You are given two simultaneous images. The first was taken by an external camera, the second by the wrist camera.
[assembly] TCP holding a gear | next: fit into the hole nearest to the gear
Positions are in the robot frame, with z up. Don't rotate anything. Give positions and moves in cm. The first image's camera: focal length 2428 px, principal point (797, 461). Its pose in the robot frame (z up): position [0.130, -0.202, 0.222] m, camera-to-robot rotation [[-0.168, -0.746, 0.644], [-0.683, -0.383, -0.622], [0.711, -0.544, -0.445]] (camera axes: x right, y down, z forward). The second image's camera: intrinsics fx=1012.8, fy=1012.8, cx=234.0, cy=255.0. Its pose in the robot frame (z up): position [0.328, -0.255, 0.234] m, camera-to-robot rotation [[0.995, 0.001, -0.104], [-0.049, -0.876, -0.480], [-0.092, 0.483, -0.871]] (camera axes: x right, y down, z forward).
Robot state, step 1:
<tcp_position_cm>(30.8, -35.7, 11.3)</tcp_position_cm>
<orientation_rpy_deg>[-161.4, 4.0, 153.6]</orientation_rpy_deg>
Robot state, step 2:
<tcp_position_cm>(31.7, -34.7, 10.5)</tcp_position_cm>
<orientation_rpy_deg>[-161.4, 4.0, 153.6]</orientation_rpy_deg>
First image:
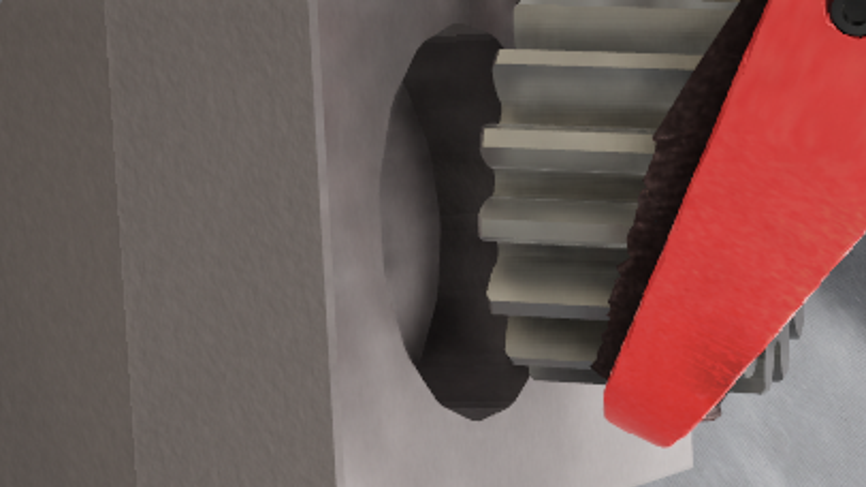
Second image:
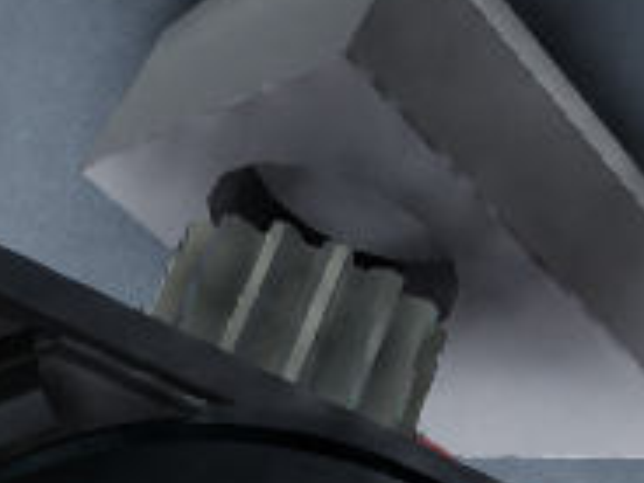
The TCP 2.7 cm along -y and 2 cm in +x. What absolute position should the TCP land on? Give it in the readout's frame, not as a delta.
(33.7, -37.4, 10.5)

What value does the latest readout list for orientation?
[-161.4, 4.0, 153.6]
